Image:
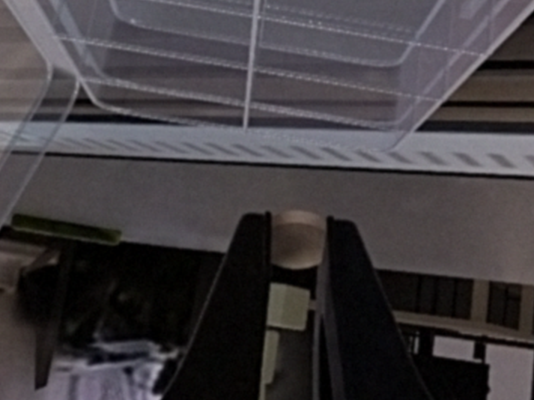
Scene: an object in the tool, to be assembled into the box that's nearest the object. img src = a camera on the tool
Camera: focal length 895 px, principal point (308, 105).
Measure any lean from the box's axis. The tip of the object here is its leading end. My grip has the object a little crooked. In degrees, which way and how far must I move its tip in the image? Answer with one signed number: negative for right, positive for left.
-6.6°
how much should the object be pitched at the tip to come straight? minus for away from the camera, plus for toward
+32.7°
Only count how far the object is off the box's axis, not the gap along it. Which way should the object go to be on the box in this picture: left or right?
right
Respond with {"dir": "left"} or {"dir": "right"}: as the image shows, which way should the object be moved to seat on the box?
{"dir": "right"}
